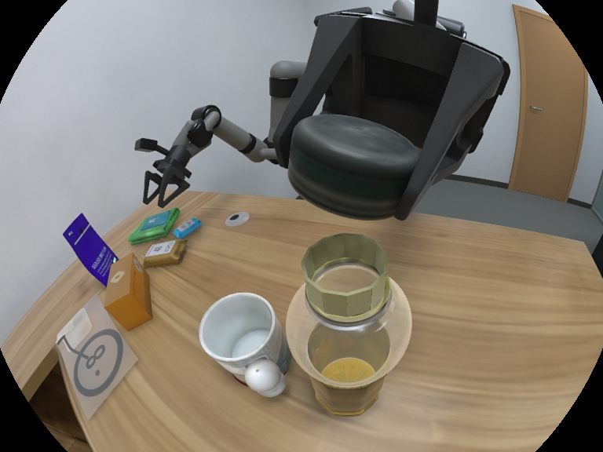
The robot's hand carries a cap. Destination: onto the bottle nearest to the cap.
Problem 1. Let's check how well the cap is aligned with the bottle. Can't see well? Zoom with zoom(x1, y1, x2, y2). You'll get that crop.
zoom(190, 70, 470, 350)
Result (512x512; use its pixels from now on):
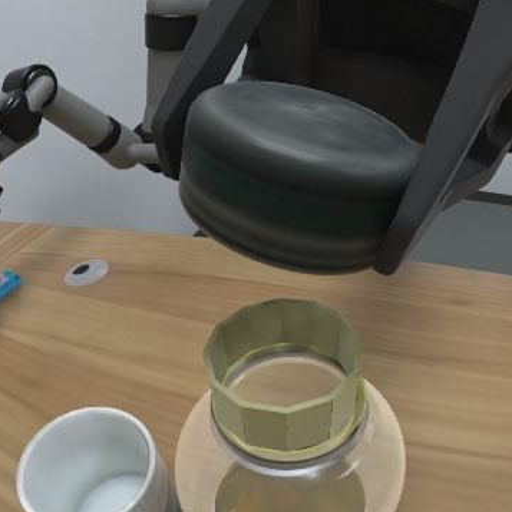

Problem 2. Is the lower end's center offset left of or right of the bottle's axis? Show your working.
Lower end at (290, 202), bottle at (283, 347)
Gap along the axis ≈ 31.6 mm
Pushed straight on, it lands at (297, 329)
Its miss has a component of 15.0 px right
Scale that way ≈ 4.42 px/mm
Offset = 15.0 / 4.42 = 3.4 mm
Answer: Right

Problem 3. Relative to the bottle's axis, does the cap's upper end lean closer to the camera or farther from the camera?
Closer

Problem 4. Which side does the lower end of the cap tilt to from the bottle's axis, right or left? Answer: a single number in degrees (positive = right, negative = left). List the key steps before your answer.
Lower end at (290, 202)
10 mm back along its center line: (302, 154)
If it were straight, that would be at (285, 151)
The difference has a component of 16.6 px right
At about 5.64 px/mm, that's 16.6 / 5.64 = 2.9 mm
Its upper end leans asin(2.9 / 10) = 17° that way, so its lower end points left
Answer: -17

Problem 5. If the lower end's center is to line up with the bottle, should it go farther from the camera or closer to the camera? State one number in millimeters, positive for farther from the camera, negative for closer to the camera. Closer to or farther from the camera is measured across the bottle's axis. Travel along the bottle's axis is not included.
-5.7
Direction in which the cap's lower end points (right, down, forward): [-0.11, 0.72, 0.68]
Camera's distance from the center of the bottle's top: 9.1 cm
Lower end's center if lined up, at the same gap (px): (272, 217)
